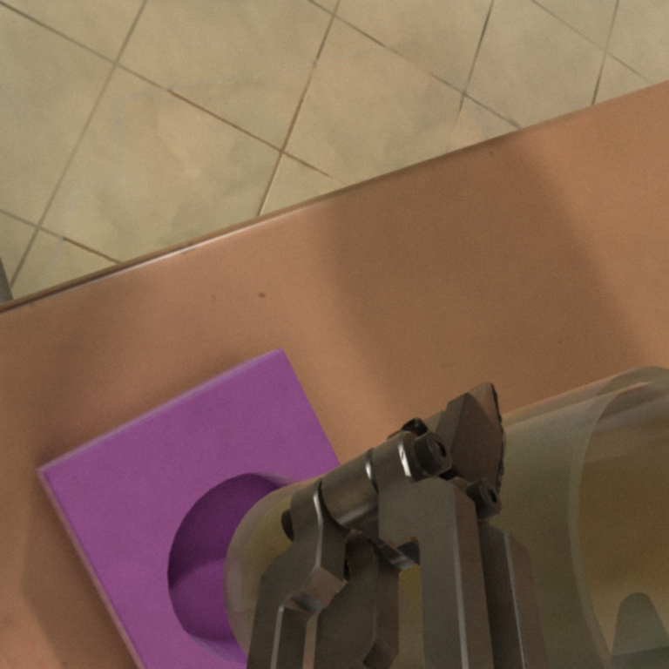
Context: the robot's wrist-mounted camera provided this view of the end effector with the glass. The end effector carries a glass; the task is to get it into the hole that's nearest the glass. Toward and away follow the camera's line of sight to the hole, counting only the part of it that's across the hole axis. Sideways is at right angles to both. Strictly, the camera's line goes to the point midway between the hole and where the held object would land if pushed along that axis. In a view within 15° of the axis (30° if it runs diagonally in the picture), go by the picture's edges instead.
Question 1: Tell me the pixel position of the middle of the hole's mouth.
[259, 565]
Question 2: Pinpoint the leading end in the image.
[309, 580]
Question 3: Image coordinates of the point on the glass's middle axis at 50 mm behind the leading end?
[407, 573]
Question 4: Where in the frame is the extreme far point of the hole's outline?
[337, 595]
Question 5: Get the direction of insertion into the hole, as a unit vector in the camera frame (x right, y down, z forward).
[-0.42, 0.15, 0.90]
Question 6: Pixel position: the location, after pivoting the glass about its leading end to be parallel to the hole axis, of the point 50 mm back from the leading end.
[382, 608]
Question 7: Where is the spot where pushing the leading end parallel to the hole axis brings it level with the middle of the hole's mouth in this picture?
[273, 566]
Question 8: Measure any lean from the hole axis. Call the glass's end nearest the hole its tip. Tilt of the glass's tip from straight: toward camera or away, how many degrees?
Toward, 6°
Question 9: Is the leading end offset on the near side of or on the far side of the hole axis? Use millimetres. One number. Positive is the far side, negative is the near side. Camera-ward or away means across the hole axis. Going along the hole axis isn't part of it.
5
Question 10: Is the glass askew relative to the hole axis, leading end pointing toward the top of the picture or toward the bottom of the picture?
down
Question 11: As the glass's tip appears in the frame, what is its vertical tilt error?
Tip tilted down
